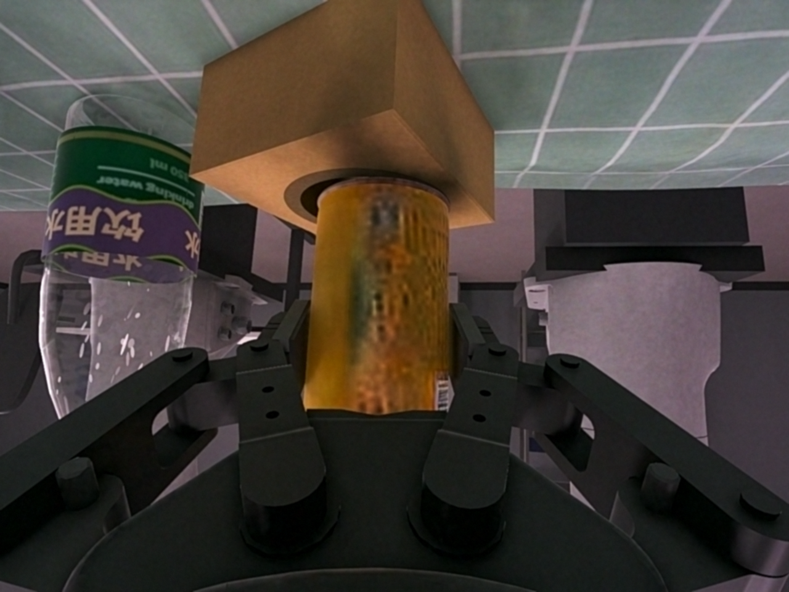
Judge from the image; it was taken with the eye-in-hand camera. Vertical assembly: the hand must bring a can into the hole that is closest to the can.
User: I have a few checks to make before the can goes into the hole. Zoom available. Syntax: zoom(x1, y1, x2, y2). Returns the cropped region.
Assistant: zoom(130, 160, 490, 520)
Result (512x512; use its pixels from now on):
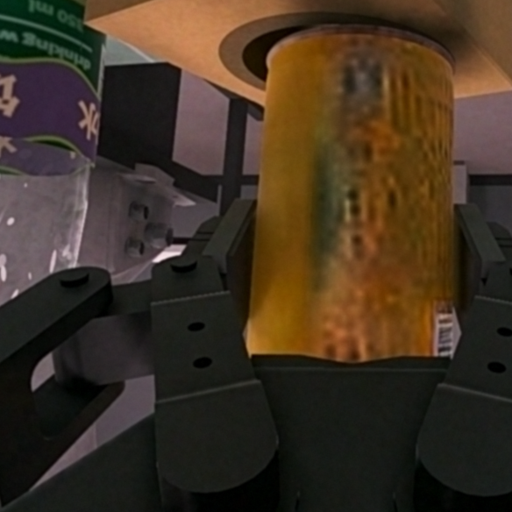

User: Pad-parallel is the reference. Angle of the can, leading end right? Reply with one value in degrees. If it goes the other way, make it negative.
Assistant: 1

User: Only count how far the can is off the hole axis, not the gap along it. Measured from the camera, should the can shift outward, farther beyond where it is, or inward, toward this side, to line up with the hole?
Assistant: Outward
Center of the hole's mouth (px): (338, 68)
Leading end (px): (361, 66)
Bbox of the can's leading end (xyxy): [266, 23, 455, 98]
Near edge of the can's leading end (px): (365, 23)
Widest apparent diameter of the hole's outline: 191 px
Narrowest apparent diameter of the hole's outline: 74 px
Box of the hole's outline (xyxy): [242, 24, 432, 100]
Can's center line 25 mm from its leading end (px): (357, 157)
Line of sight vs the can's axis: 68 degrees
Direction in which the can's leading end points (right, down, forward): [0.03, -0.98, 0.18]
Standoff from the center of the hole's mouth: 2.9 mm
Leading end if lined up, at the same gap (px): (337, 78)
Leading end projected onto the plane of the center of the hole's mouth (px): (362, 56)
